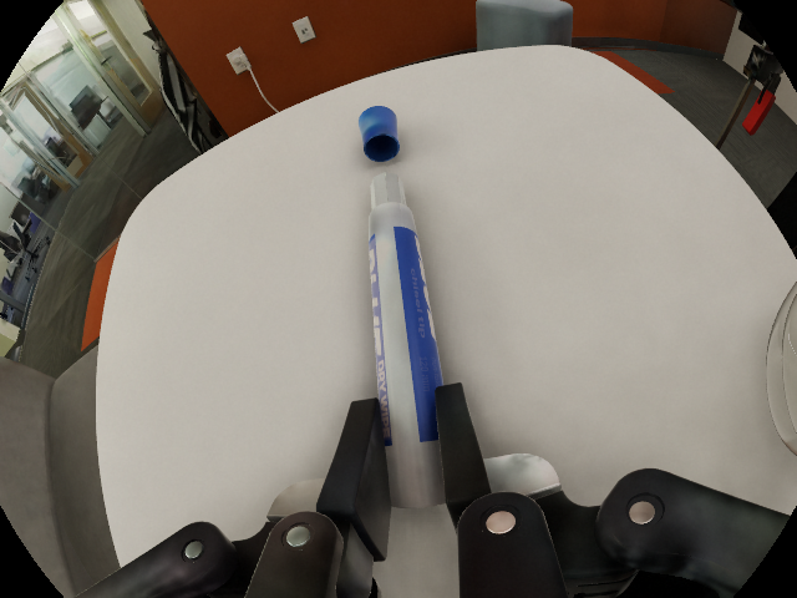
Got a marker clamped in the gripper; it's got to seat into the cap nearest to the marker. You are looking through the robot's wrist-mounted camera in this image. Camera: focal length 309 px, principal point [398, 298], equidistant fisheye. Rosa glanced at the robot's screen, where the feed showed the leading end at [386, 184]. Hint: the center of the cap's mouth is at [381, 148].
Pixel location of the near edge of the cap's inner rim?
[379, 135]
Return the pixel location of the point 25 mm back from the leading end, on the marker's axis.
[391, 230]
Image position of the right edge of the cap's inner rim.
[398, 146]
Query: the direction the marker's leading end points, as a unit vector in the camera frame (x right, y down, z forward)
[-0.10, -0.88, 0.47]
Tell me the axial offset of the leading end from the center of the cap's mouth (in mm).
20 mm
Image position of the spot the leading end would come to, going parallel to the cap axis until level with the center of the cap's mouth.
[382, 155]
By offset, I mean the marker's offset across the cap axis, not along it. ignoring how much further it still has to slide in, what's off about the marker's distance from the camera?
it's too far
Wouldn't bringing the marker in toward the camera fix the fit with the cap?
Yes
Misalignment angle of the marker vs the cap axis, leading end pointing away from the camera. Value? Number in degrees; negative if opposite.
2
